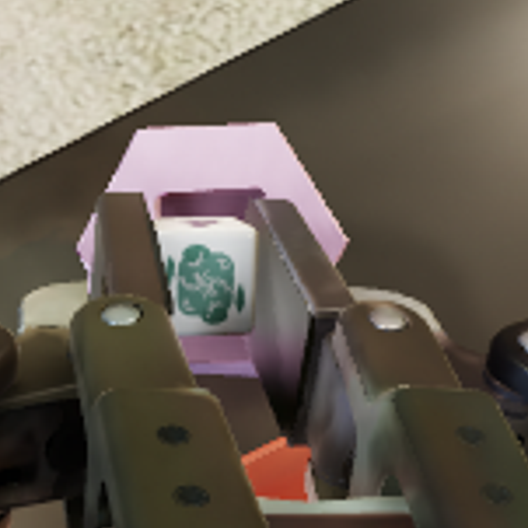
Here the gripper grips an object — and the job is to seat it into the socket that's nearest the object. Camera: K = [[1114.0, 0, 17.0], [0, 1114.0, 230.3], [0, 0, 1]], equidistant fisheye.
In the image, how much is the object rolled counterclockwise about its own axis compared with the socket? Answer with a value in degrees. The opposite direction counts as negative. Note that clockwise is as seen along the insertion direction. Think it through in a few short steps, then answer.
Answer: Across its leading end, its midline runs from (137, 267) to (235, 266)
Matched to the socket, that would run from (137, 269) to (235, 264)
So it's rolled about 3° clockwise
Answer: -3
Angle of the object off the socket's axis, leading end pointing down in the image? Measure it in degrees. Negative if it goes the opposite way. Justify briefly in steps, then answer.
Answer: Leading end at (186, 267)
10 mm back along its center line: (196, 277)
If it were straight, that would be at (182, 271)
The difference has a component of 6.8 px down in the image
At about 6.58 px/mm, that's 6.8 / 6.58 = 1.0 mm
Its tail end leans asin(1.0 / 10) = 6° that way, so its leading end points up in the image
Answer: -6
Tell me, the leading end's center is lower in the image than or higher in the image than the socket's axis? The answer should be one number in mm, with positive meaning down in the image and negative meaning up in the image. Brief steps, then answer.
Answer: Leading end at (186, 267), socket at (210, 245)
Gap along the axis ≈ 4.9 mm
Pushed straight in, it lands at (188, 265)
Its miss has a component of 20.0 px down in the image
Scale that way ≈ 6.07 px/mm
Offset = 20.0 / 6.07 = 3.3 mm
Answer: 3.3
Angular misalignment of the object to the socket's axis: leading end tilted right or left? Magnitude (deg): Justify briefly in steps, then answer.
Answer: Leading end at (186, 267)
10 mm back along its center line: (196, 277)
If it were straight, that would be at (182, 271)
The difference has a component of 14.5 px right
At about 6.56 px/mm, that's 14.5 / 6.56 = 2.2 mm
Its tail end leans asin(2.2 / 10) = 13° that way, so its leading end points left
Answer: Left, 13°
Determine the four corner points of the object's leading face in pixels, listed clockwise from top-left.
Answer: (137, 216), (236, 216), (233, 316), (136, 317)
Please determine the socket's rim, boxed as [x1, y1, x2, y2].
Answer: [153, 186, 267, 303]
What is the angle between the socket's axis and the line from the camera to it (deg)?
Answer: 3°
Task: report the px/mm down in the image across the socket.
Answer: 6.1
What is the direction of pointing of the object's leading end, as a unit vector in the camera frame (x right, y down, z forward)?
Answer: [-0.01, -0.13, 0.99]
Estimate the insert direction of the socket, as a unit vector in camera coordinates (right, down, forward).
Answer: [0.21, -0.03, 0.98]
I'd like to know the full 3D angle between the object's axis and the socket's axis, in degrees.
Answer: 14°
